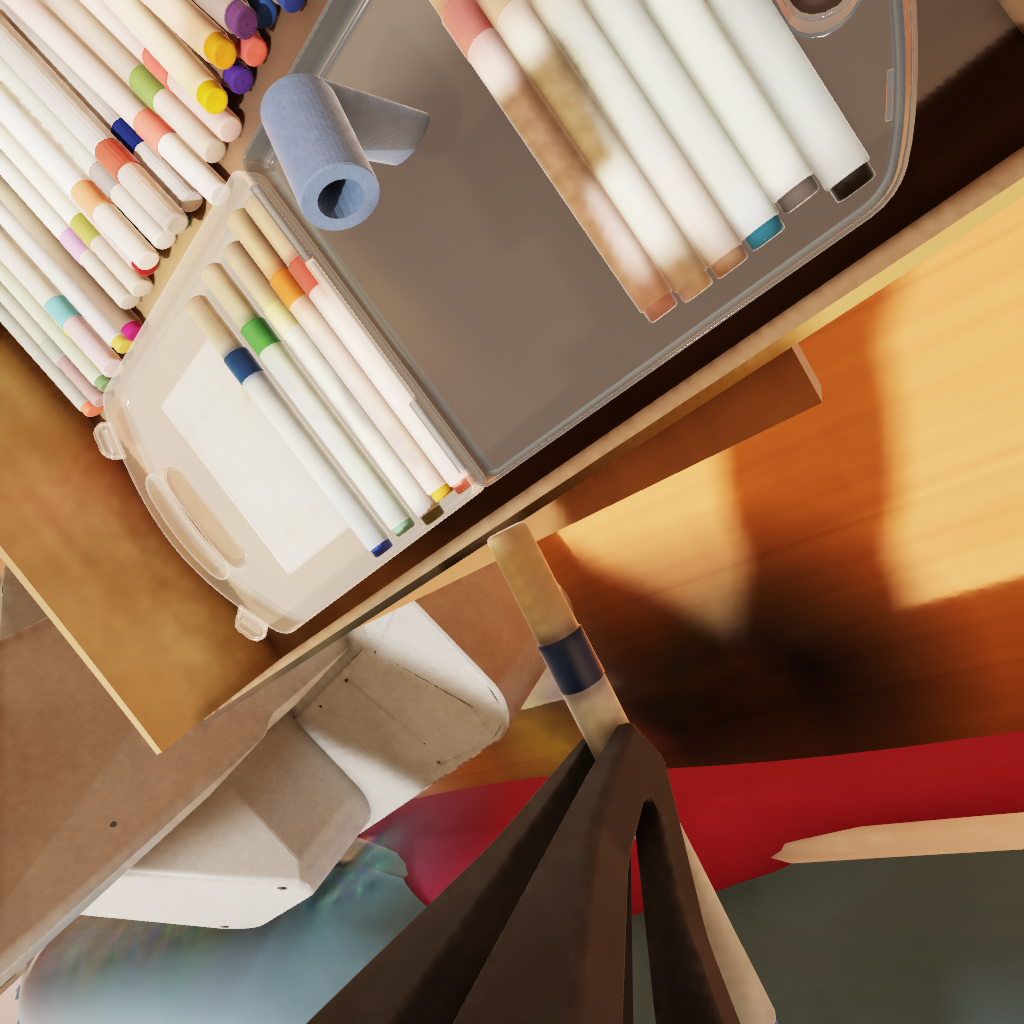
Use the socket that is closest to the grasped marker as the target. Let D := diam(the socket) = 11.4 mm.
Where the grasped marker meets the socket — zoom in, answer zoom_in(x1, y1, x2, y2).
zoom_in(30, 140, 650, 760)
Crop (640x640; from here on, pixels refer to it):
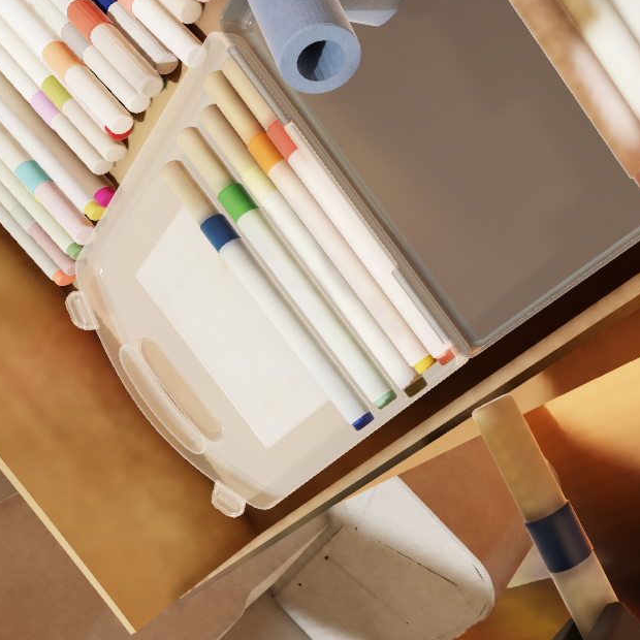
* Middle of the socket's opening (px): [321, 61]
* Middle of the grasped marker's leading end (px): [490, 401]
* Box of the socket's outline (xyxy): [296, 40, 345, 81]
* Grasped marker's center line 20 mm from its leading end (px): [532, 485]
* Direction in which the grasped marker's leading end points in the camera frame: [-0.45, -0.89, -0.01]
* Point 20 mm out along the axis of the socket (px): [353, 130]

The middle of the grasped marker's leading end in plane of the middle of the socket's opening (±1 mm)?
No
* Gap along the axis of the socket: 87.1 mm
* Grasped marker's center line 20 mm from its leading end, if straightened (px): [530, 487]
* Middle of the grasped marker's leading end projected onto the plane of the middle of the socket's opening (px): [340, 84]

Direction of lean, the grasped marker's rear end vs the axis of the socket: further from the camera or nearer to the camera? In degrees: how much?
13° further

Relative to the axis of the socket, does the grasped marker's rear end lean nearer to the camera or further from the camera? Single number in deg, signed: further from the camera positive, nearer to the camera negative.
13

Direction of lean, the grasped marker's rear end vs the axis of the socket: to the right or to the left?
Right

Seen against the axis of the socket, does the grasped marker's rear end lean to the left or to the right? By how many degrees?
2° right

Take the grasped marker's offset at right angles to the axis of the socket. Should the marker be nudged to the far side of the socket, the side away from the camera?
No

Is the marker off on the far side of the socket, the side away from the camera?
Yes

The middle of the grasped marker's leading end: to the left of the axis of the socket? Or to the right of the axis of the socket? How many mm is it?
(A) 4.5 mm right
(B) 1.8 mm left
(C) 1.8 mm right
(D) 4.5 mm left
C

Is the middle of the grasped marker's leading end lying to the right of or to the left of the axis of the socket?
Right
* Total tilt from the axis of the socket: 13°
